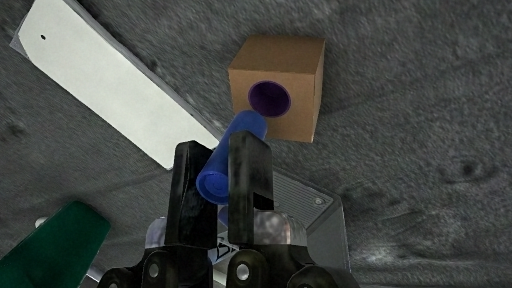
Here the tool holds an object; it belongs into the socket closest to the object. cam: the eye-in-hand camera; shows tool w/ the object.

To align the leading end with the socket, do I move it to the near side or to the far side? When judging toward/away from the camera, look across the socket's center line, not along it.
Near side
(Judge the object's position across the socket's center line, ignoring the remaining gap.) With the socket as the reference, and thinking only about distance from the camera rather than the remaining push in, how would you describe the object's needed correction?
Closer to the camera
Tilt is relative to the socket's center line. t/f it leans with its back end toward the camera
true
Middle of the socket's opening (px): [269, 99]
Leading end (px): [250, 125]
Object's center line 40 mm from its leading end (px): [220, 180]
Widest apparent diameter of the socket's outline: 40 px
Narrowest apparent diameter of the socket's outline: 32 px
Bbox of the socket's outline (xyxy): [249, 82, 289, 116]
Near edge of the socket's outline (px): [276, 84]
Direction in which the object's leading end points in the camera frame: [0.26, -0.55, 0.80]
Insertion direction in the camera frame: [0.27, -0.65, 0.71]
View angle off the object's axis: 35 degrees
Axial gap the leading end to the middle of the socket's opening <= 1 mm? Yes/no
No
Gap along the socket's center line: 14.1 mm
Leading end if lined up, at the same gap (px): [261, 117]
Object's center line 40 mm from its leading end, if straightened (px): [220, 190]
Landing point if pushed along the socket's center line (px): [258, 108]
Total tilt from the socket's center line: 8 degrees
